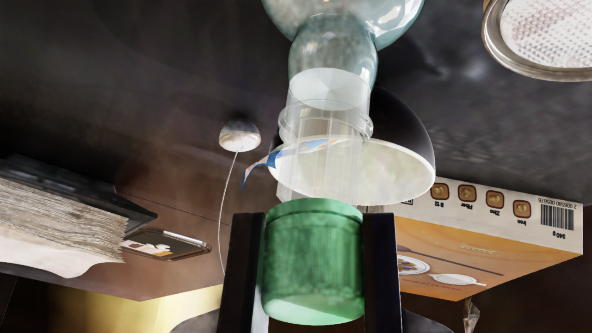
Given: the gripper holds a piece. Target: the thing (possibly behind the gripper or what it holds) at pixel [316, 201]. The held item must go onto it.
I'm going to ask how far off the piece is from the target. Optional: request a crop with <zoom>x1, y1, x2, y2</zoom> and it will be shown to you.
<zoom>230, 123, 440, 333</zoom>
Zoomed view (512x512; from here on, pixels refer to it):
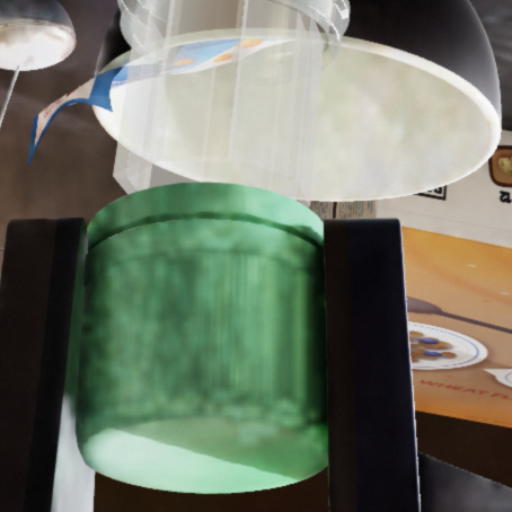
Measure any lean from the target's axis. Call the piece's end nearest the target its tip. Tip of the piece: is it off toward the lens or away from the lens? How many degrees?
Away from the lens, 9°
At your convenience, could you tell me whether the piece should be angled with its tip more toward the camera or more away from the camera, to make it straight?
Toward
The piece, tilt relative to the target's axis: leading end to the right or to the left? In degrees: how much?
5 deg left
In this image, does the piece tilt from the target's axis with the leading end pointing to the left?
yes
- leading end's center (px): (206,240)
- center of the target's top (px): (211,191)
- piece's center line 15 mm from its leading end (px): (205,380)
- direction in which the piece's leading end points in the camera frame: [0.03, -0.84, 0.54]
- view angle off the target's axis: 70 deg
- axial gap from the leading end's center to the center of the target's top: 5.1 mm
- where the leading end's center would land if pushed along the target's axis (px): (212,193)
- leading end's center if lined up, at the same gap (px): (206,238)
